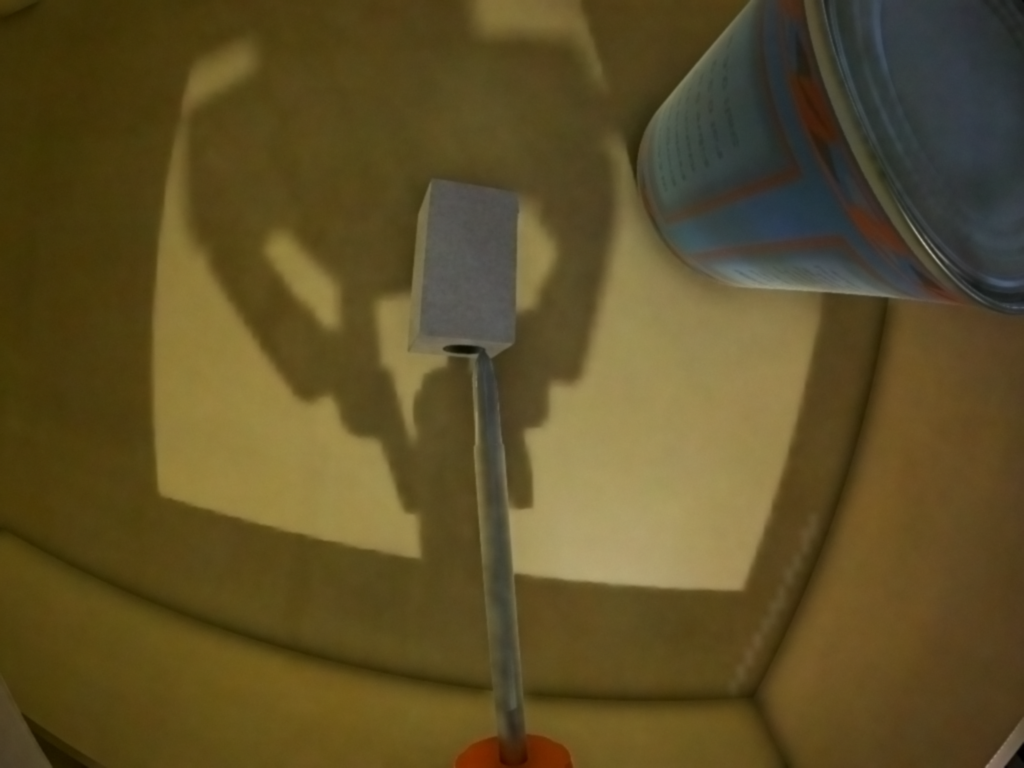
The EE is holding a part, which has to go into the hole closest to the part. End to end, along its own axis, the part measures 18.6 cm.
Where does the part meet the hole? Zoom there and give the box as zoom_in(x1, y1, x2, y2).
zoom_in(370, 340, 520, 490)
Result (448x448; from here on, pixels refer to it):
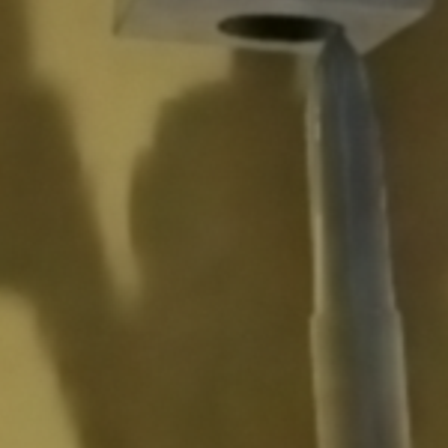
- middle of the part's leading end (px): [336, 34]
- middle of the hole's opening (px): [281, 28]
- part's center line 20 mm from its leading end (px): [353, 293]
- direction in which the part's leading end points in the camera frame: [-0.07, -0.98, 0.17]
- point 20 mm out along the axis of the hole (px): [272, 289]
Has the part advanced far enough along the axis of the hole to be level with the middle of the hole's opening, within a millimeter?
yes
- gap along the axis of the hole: 0.2 mm
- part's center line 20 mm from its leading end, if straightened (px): [328, 294]
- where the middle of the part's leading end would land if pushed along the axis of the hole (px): [336, 31]
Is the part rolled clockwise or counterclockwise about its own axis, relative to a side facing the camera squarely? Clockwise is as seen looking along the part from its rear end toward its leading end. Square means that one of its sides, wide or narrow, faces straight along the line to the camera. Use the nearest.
clockwise
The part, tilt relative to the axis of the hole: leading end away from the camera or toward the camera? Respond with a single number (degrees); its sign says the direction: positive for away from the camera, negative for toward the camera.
2
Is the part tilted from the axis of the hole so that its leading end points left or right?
left
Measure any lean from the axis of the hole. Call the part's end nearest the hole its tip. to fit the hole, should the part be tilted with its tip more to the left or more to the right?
right
